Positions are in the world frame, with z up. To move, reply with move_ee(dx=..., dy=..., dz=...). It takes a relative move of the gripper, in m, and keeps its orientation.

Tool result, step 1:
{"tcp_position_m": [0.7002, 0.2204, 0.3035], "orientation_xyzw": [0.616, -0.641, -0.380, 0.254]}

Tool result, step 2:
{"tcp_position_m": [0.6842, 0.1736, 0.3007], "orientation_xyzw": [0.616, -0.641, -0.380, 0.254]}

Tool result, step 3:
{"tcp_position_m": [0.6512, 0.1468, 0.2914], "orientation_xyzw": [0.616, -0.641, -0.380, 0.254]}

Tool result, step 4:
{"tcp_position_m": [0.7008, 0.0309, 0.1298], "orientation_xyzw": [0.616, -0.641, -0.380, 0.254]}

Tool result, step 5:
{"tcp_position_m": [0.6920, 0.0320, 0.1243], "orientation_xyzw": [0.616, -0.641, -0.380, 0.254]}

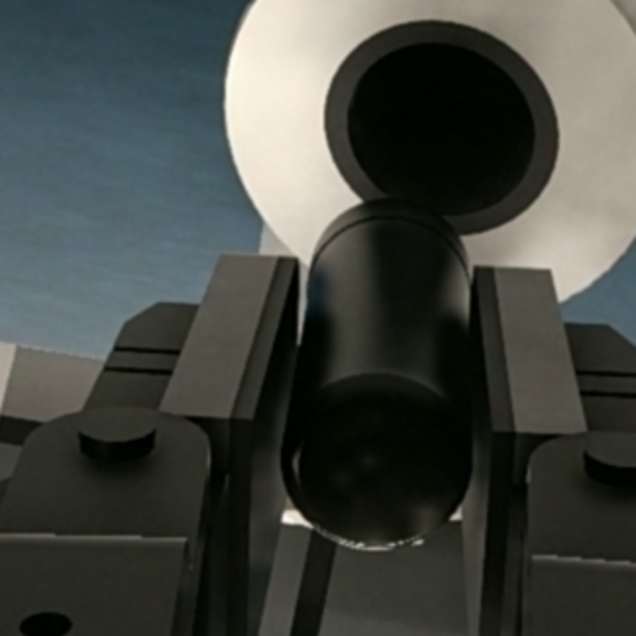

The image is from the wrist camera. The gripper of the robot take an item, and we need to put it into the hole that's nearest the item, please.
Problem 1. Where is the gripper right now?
[0.6920, 0.0320, 0.1243]
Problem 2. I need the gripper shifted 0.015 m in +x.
move_ee(dx=0.0150, dy=0.0000, dz=0.0000)
